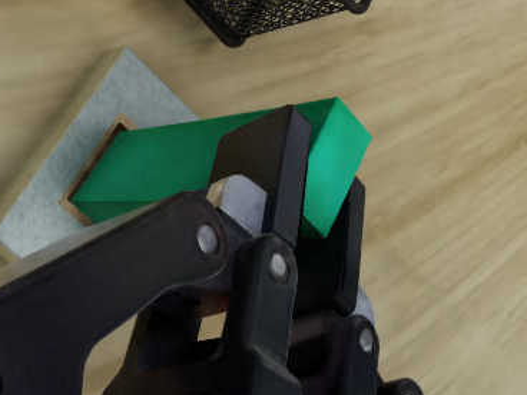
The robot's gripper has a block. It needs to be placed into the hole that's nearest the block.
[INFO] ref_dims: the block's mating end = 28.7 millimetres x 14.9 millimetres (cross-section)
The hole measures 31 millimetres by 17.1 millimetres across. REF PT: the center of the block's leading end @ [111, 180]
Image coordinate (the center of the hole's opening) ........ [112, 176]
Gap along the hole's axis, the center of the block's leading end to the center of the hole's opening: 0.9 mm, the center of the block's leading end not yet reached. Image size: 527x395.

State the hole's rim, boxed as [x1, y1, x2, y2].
[66, 121, 155, 232]

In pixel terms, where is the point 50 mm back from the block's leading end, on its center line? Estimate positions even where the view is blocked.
[216, 175]

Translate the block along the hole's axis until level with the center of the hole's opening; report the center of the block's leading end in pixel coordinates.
[110, 180]

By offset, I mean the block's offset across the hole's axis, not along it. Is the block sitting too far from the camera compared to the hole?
No

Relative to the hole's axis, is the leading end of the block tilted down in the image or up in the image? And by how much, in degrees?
Down, 1°

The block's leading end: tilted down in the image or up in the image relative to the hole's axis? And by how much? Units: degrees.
Down, 1°

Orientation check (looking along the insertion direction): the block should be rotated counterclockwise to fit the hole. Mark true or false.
True

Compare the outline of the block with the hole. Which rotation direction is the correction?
Counterclockwise
